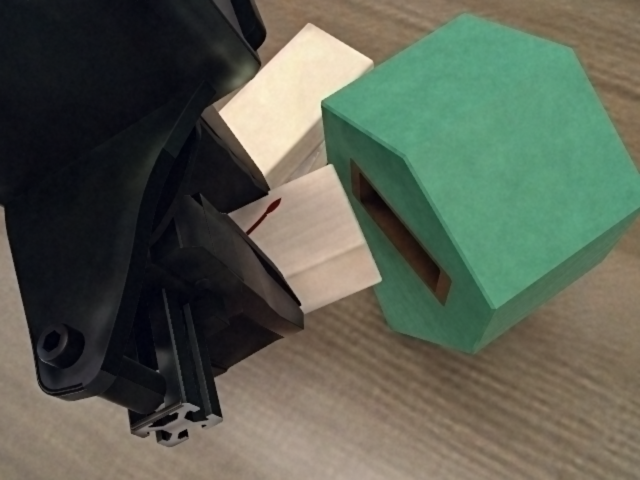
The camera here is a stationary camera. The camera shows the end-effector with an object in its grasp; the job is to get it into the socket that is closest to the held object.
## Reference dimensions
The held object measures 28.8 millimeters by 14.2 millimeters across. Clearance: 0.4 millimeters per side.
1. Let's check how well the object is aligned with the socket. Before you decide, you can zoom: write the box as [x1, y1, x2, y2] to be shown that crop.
[190, 60, 510, 380]
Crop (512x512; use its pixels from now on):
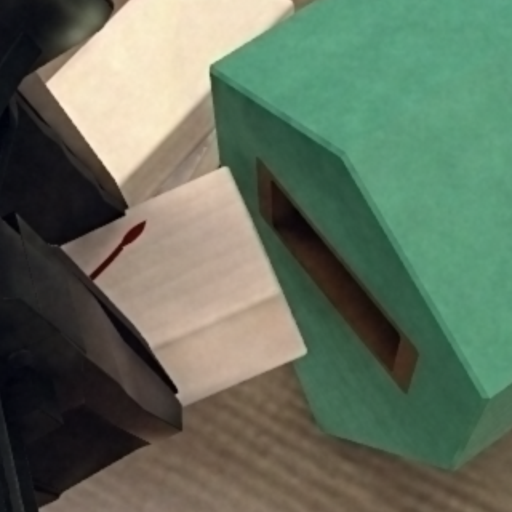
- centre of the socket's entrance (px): x=332, y=276
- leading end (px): x=266, y=255
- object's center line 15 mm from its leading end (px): x=170, y=297
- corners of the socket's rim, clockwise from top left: x=270, y=177, x=401, y=335, x=392, y=373, x=272, y=225
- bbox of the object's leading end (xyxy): [226, 162, 309, 356]
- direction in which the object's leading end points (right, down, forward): [0.91, -0.40, -0.07]
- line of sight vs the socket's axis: 74.5°
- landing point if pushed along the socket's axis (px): x=301, y=232

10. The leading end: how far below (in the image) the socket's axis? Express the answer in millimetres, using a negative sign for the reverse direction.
-8

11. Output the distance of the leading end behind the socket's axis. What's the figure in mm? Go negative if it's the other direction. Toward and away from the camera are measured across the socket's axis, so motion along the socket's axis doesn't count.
1

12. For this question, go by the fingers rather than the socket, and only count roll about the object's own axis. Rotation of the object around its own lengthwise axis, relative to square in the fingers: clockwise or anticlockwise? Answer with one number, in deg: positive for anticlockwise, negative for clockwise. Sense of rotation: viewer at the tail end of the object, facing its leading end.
10.9

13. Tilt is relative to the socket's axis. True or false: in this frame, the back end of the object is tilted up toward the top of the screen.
True

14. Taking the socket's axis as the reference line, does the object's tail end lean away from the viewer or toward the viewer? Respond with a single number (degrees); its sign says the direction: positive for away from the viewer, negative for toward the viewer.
13.9

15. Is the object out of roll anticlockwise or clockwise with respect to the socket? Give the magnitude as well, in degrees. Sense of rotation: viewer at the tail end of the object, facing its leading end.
24.4° anticlockwise
